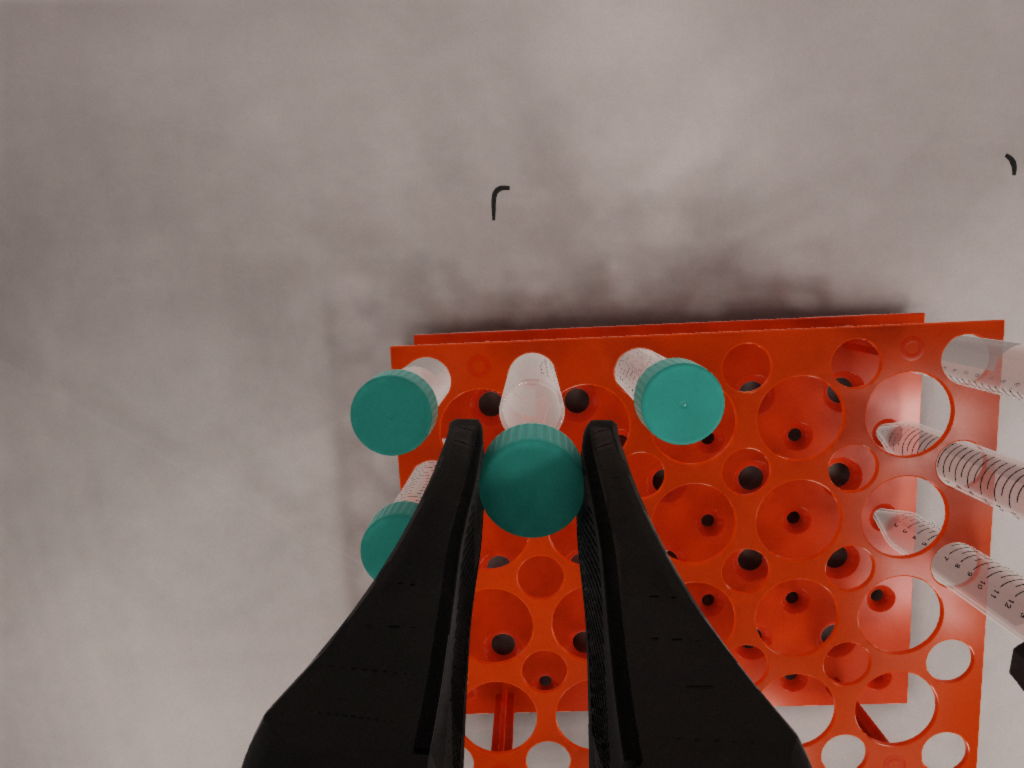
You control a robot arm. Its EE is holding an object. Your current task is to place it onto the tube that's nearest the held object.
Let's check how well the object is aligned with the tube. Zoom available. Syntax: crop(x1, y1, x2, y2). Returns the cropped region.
crop(420, 290, 680, 550)
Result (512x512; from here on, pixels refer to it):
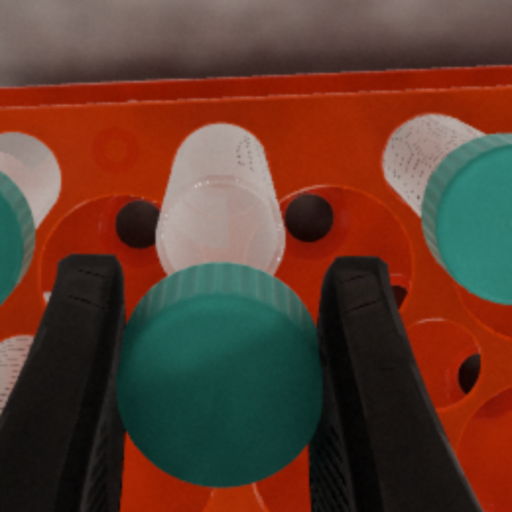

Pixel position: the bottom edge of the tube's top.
[220, 302]

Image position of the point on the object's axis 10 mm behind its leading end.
[220, 392]

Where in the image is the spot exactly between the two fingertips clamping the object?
[221, 301]

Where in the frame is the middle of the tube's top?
[220, 238]

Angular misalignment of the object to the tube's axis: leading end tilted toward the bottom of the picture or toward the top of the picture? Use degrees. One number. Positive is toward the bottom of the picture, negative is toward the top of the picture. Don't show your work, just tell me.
-5.2

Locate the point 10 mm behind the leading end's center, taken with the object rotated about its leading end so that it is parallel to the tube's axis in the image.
[220, 384]

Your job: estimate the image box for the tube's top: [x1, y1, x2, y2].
[155, 174, 285, 302]

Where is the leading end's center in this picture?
[220, 356]

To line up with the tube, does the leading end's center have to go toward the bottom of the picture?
No

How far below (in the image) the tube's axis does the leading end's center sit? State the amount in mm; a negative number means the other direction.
7

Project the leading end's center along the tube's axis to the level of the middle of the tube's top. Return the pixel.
[220, 293]
